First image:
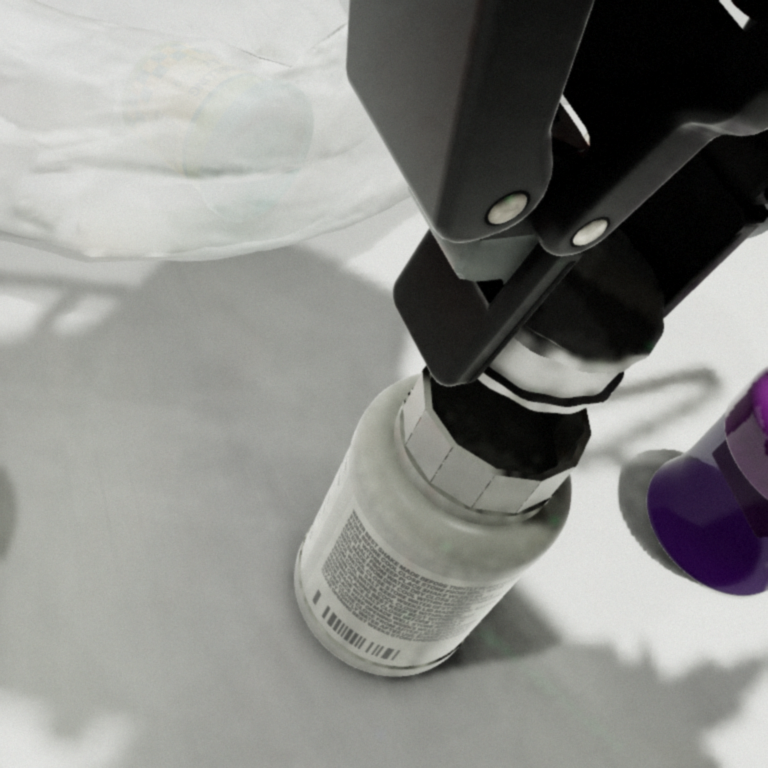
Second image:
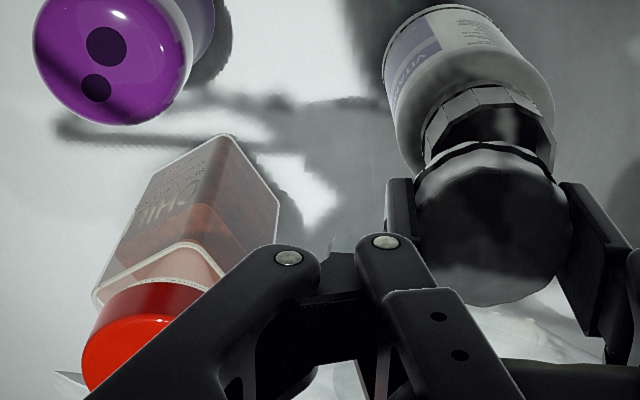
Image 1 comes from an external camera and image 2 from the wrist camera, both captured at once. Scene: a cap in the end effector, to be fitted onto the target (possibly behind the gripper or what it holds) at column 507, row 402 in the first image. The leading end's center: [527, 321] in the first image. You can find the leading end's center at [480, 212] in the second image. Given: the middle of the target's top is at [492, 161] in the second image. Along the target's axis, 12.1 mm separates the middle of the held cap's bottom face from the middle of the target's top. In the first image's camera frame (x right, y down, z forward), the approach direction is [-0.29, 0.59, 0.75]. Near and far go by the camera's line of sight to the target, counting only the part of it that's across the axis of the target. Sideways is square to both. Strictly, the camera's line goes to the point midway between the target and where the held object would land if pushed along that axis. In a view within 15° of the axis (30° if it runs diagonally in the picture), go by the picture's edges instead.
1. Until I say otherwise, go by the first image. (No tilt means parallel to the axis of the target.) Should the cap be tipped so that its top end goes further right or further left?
left
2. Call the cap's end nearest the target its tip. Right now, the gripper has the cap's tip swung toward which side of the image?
Left
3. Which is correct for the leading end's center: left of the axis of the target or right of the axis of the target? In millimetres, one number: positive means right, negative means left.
-4.9
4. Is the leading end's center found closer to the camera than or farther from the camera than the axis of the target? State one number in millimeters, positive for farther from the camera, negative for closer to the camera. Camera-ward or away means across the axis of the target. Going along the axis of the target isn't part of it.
8.5
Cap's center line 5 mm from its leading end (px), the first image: [541, 304]
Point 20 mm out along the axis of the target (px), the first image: [552, 334]
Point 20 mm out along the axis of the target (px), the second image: [511, 198]
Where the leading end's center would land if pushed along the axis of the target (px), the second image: [471, 190]
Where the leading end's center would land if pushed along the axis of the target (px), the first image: [502, 361]
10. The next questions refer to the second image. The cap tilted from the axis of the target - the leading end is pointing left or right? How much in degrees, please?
Right, 1 degree
